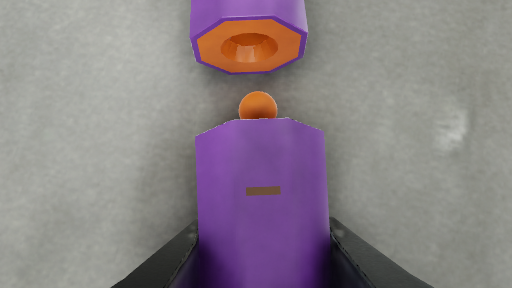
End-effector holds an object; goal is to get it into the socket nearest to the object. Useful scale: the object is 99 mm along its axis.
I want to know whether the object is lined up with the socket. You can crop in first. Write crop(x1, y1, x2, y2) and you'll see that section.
crop(130, 0, 410, 280)
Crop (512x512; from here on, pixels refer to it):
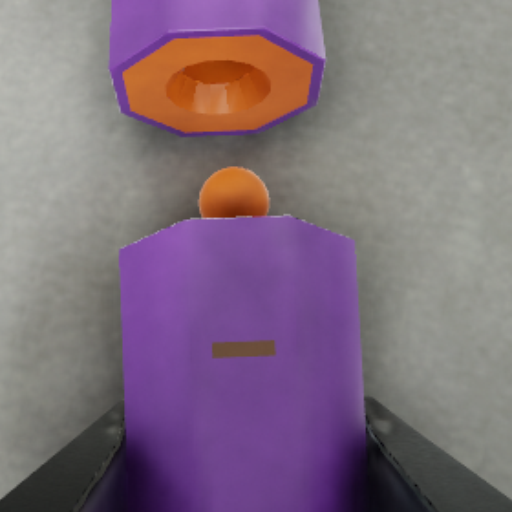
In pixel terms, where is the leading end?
[232, 170]
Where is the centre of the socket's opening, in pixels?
[218, 88]
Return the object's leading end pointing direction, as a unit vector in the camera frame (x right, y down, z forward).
[-0.04, -0.94, 0.34]
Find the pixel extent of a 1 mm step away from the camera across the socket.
3.0
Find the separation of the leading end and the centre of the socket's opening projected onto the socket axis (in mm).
15.2 mm
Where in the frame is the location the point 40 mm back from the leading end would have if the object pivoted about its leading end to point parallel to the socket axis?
[245, 426]
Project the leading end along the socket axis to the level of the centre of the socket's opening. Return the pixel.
[228, 85]
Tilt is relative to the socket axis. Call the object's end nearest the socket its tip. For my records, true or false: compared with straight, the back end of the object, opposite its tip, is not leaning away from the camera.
True
